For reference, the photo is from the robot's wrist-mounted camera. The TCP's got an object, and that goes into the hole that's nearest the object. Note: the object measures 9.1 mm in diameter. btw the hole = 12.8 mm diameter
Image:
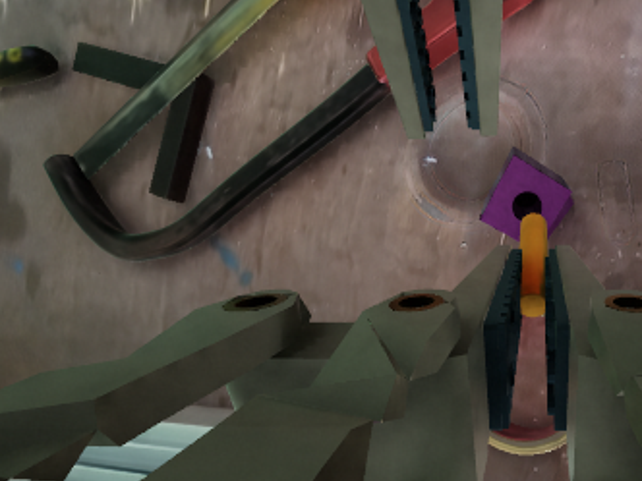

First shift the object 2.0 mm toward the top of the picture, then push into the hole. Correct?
No. That move goes the wrong way. Tilt the object's back end 3.7° to the right and 15.0° toward the top of the picture, pivoting on its leading end. Shift the object 2.0 mm toward the bottom of the picture. Then slide it straight in.
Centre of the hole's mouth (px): (527, 207)
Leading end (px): (533, 221)
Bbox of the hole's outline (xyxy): [512, 191, 542, 222]
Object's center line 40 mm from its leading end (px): (532, 297)
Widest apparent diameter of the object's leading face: 22 px
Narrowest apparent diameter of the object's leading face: 20 px
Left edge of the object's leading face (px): (522, 221)
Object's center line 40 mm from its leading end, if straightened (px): (542, 263)
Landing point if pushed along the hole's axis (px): (530, 202)
